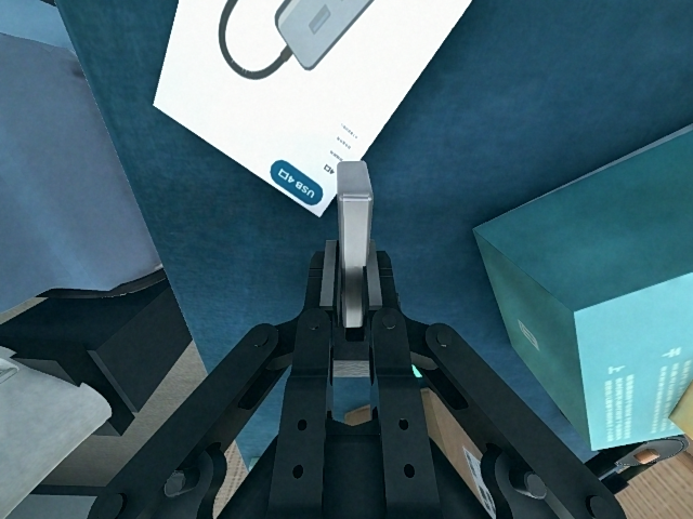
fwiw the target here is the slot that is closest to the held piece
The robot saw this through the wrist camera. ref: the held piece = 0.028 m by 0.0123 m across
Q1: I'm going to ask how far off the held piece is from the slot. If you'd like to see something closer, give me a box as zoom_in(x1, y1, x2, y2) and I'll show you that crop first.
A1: zoom_in(210, 120, 460, 370)
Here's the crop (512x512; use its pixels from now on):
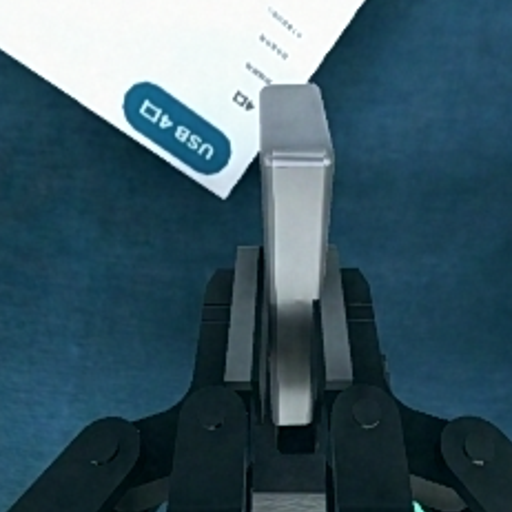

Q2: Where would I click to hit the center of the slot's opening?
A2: (296, 409)

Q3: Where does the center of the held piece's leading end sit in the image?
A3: (290, 387)

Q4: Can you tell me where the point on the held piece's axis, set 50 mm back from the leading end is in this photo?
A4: (291, 282)

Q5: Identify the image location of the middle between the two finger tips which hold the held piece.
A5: (287, 291)

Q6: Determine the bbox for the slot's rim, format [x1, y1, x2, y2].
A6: [275, 371, 318, 453]

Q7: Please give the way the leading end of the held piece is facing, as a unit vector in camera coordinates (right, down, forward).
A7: [0.01, 0.68, 0.73]

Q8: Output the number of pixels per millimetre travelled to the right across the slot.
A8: 3.1

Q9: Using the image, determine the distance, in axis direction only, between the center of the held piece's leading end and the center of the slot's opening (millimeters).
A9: 3.3 mm

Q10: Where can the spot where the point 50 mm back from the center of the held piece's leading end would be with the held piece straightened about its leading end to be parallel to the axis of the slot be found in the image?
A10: (288, 285)

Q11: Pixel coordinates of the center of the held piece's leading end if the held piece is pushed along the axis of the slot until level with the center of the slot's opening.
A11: (290, 392)

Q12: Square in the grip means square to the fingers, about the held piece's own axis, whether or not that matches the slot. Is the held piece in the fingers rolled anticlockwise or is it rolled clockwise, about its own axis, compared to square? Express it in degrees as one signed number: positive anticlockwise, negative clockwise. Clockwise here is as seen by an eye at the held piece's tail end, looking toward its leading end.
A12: 2.3

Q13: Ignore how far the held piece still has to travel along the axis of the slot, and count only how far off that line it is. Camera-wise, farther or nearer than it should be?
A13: Farther

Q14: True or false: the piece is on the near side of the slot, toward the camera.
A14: False

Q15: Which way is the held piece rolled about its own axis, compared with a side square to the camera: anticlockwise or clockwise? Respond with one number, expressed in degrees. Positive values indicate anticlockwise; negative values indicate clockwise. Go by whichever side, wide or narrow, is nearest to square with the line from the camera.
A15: 3.7

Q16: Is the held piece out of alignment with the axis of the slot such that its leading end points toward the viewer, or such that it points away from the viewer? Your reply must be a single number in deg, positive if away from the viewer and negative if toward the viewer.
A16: -1.1

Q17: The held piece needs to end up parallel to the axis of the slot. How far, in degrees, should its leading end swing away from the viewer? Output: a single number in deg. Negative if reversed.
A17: 1.1
